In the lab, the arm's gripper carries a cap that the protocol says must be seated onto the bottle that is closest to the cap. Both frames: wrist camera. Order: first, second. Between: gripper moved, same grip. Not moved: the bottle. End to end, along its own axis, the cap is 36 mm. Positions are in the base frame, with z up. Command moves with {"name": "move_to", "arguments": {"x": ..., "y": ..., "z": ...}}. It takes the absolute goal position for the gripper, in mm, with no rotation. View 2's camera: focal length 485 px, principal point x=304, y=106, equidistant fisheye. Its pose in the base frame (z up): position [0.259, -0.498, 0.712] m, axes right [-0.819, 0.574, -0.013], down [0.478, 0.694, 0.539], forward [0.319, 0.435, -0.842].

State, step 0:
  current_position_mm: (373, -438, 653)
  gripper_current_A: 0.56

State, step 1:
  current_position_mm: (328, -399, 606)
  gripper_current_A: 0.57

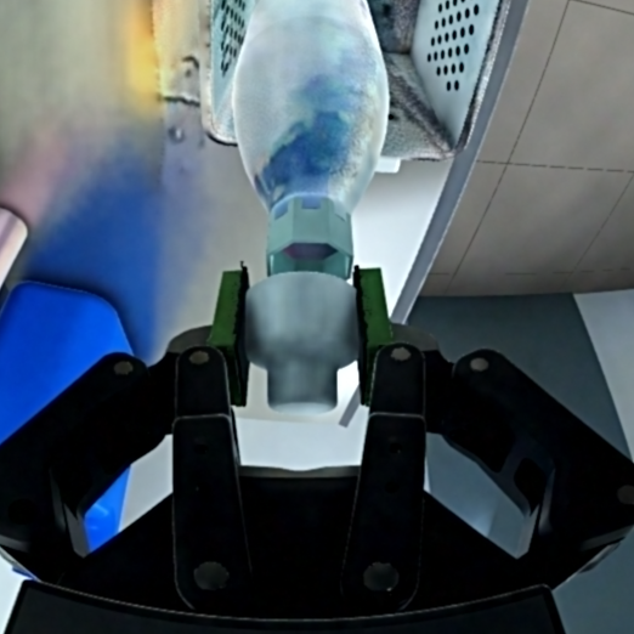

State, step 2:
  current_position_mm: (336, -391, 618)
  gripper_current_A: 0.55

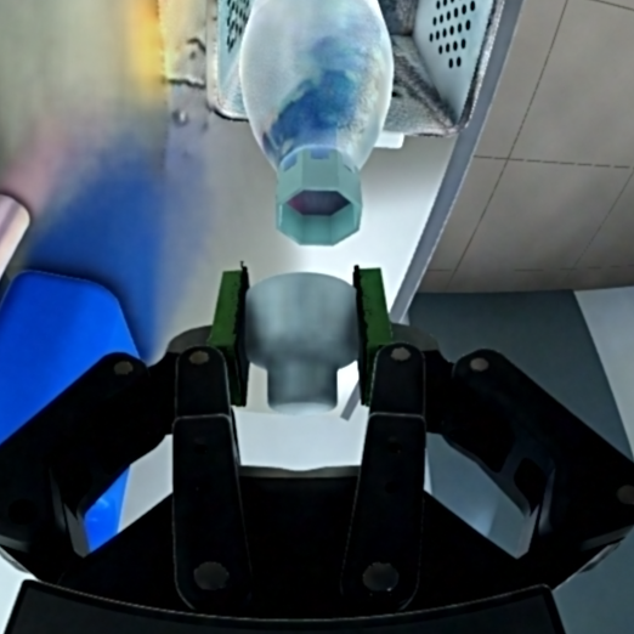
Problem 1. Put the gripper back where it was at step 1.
{"name": "move_to", "arguments": {"x": 328, "y": -399, "z": 606}}
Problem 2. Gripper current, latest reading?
0.55 A
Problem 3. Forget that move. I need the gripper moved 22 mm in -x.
{"name": "move_to", "arguments": {"x": 314, "y": -391, "z": 618}}
